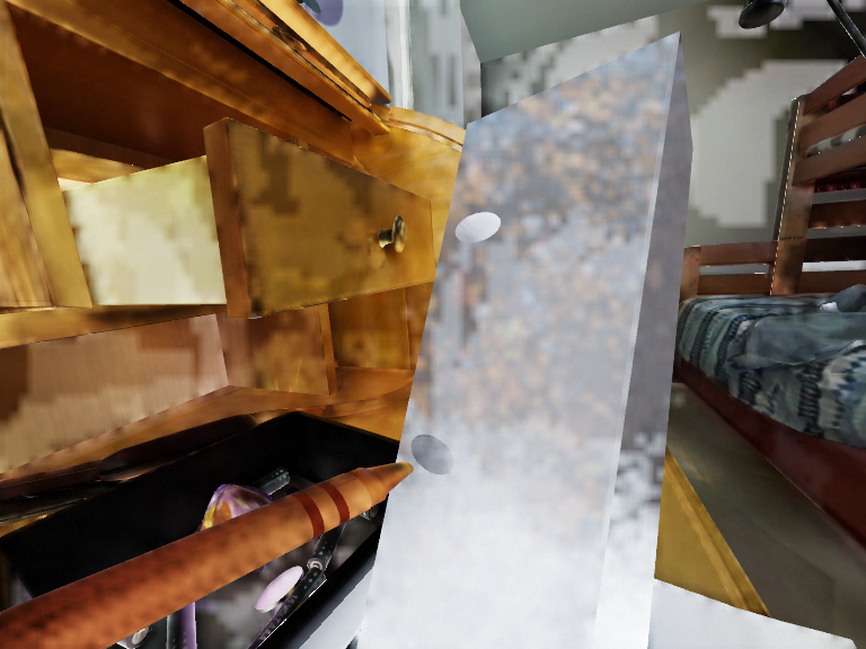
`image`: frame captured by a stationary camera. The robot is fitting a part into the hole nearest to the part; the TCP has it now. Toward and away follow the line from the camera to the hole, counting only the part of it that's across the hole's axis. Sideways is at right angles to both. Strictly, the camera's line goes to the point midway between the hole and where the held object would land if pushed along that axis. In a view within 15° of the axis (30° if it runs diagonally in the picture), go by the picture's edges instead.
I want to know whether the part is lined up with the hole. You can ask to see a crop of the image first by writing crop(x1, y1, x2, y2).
crop(230, 319, 560, 649)
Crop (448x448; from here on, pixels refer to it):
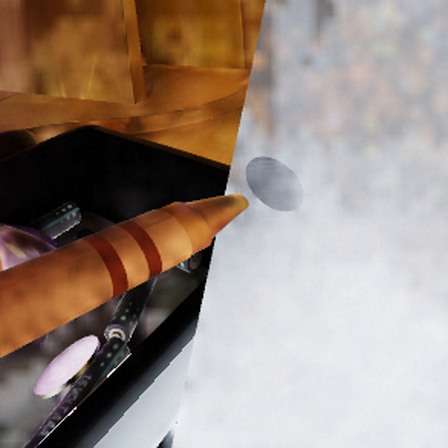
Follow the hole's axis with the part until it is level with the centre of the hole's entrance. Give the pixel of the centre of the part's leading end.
(255, 197)
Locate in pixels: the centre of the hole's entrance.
(272, 183)
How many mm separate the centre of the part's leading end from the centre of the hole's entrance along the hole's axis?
3.4 mm
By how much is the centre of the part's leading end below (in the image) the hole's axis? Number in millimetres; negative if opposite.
2.0
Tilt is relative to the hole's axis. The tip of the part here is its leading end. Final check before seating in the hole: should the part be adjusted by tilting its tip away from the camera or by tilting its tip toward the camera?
It should be adjusted by tilting its tip 7° away from the camera.
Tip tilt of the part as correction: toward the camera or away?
As correction, the tip should be tilted 7° away from the camera.
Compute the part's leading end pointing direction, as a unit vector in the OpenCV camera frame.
[0.70, -0.02, 0.72]
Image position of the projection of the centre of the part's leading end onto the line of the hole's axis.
(259, 184)
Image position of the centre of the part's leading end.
(242, 199)
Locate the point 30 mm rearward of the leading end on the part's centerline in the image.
(63, 281)
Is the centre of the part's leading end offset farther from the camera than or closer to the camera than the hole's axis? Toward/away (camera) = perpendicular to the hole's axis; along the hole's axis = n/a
farther
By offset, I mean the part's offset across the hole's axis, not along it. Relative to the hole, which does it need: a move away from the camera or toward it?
toward
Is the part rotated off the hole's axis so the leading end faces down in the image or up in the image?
up
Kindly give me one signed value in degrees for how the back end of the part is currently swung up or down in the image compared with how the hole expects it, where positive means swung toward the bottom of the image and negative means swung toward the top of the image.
+12°
